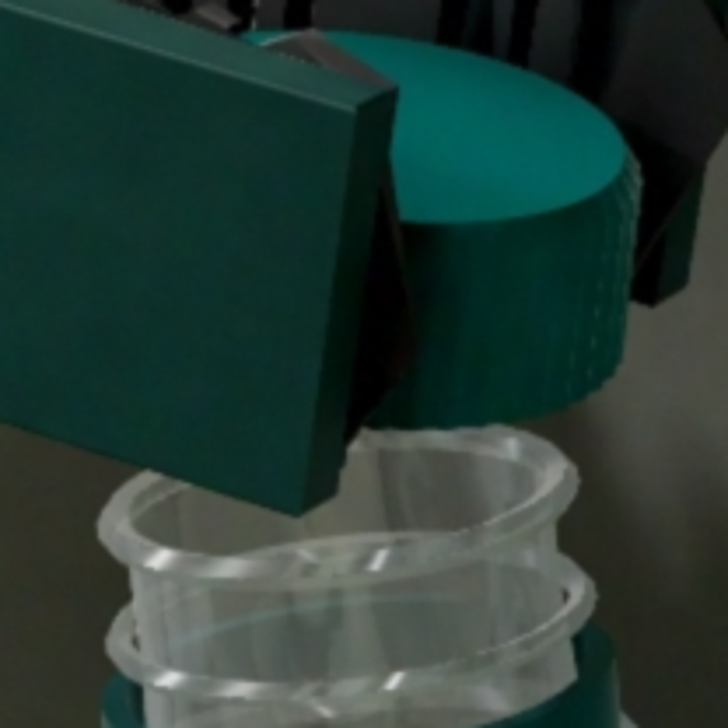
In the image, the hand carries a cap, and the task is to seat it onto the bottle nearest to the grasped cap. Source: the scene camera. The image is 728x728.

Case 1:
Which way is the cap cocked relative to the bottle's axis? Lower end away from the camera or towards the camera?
Away
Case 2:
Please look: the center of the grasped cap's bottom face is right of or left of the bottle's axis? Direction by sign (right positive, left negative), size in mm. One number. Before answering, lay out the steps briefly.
Lower end at (345, 318), bottle at (335, 486)
Gap along the axis ≈ 10.2 mm
Pushed straight on, it lands at (363, 488)
Its miss has a component of 27.7 px right
Scale that way ≈ 17.39 px/mm
Offset = 27.7 / 17.39 = 1.6 mm
So: 1.6
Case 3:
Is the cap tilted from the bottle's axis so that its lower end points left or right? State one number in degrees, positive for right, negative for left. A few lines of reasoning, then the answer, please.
Lower end at (345, 318)
10 mm back along its center line: (364, 156)
If it were straight, that would be at (326, 150)
The difference has a component of 37.1 px right
At about 17.63 px/mm, that's 37.1 / 17.63 = 2.1 mm
Its upper end leans asin(2.1 / 10) = 12° that way, so its lower end points left
So: -12
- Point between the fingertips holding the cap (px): (514, 199)
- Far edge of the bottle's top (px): (328, 418)
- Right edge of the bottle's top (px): (578, 460)
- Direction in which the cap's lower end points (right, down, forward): [-0.09, 0.92, 0.38]
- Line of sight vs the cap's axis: 68°
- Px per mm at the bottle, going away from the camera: 5.0
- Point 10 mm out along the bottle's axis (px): (317, 320)
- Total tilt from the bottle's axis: 14°
